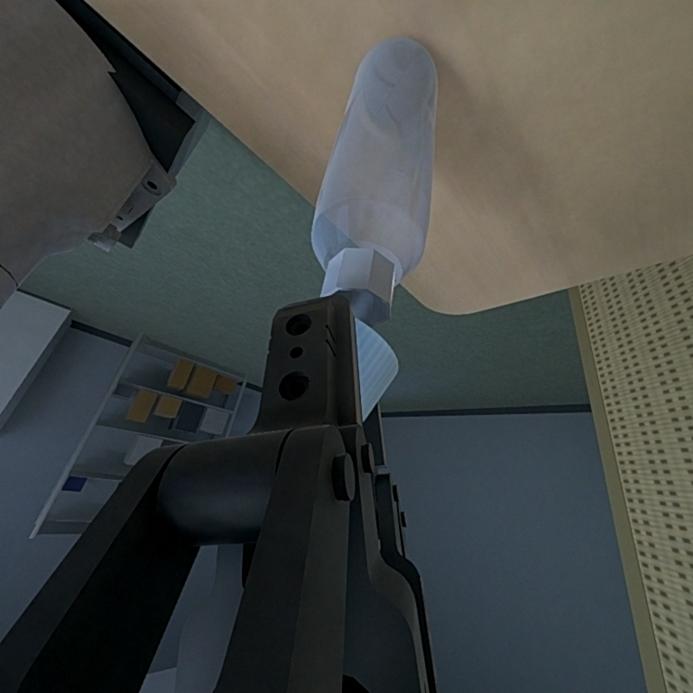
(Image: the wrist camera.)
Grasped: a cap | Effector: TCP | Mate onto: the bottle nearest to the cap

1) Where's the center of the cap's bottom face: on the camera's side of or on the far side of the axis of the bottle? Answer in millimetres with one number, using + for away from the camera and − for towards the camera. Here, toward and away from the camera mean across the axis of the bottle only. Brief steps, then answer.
Leading end at (355, 343), bottle at (355, 309)
Gap along the axis ≈ 17.4 mm
Pushed straight on, it lands at (363, 301)
Its miss has a component of 9.3 px towards the camera
Scale that way ≈ 1.46 px/mm
Offset = 9.3 / 1.46 = 6.4 mm
Answer: -6.4
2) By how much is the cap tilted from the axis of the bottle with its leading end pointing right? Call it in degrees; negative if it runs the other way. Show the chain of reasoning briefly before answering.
Leading end at (355, 343)
10 mm back along its center line: (339, 366)
If it were straight, that would be at (351, 370)
The difference has a component of 12.7 px left
At about 3.05 px/mm, that's 12.7 / 3.05 = 4.2 mm
Its rear end leans asin(4.2 / 10) = 25° that way, so its leading end points right
Answer: +25
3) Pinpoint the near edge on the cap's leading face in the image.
(360, 319)
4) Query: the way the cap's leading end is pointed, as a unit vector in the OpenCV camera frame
[0.56, -0.75, 0.35]
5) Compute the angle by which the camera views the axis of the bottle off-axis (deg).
58 deg
